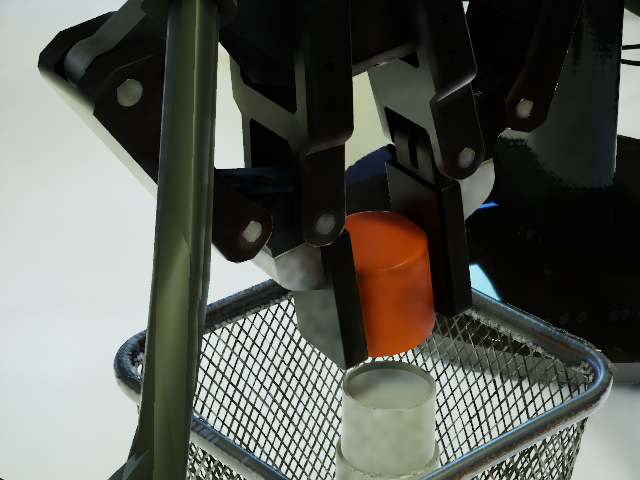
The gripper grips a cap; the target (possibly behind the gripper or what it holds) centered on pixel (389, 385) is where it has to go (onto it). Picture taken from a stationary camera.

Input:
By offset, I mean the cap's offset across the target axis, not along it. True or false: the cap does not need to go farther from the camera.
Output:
False

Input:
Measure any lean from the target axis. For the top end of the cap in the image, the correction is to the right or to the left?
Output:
right

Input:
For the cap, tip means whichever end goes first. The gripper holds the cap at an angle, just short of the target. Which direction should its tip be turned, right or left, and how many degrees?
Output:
Left, 6 degrees

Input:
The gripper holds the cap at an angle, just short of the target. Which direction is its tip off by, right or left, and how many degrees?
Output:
Right, 6 degrees

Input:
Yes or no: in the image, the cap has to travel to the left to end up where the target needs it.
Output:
No

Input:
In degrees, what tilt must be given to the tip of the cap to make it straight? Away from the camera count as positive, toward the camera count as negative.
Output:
-7°

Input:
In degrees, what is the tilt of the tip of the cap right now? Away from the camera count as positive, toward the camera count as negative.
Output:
+7°

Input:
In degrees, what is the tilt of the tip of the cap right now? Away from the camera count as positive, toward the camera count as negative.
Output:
+7°
